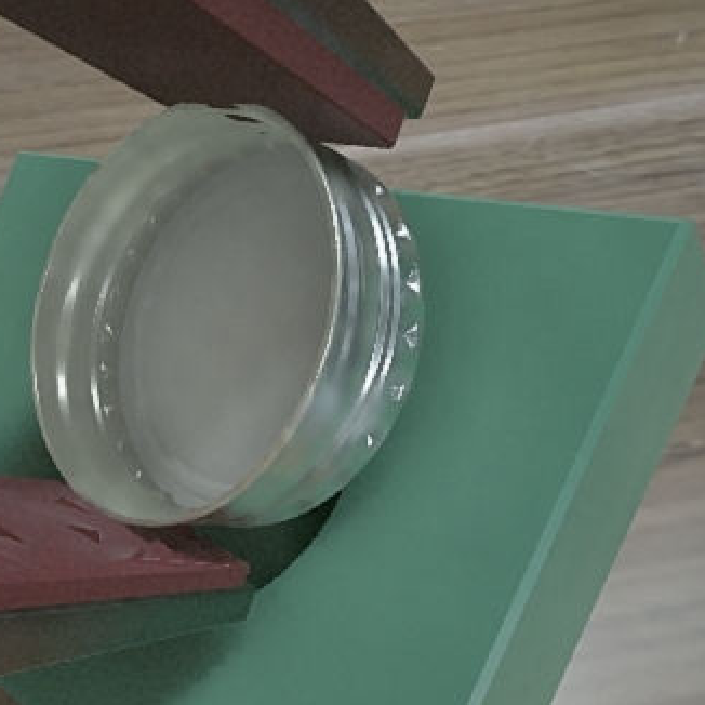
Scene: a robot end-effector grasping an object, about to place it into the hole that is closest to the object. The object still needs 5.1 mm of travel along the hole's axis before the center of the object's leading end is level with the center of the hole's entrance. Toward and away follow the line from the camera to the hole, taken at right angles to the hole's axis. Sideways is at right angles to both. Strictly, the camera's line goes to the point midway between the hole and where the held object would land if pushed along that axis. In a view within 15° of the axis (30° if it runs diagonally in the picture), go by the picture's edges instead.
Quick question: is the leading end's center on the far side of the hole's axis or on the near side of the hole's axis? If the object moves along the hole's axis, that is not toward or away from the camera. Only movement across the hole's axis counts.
Near side

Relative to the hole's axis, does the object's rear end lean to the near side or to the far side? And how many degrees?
Far side, 4.5°

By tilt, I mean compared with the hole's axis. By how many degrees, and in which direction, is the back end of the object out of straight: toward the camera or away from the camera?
4.5°, away from the camera

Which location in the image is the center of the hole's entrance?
(184,429)

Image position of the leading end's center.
(251,339)

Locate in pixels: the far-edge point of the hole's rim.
(76,363)

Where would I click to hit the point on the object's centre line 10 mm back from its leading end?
(182,320)

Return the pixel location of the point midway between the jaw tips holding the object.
(232,334)

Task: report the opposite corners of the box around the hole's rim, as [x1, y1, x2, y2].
[50, 257, 359, 613]

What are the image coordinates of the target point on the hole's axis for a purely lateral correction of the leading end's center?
(157,417)

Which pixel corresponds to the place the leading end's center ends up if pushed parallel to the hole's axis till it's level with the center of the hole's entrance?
(275,355)
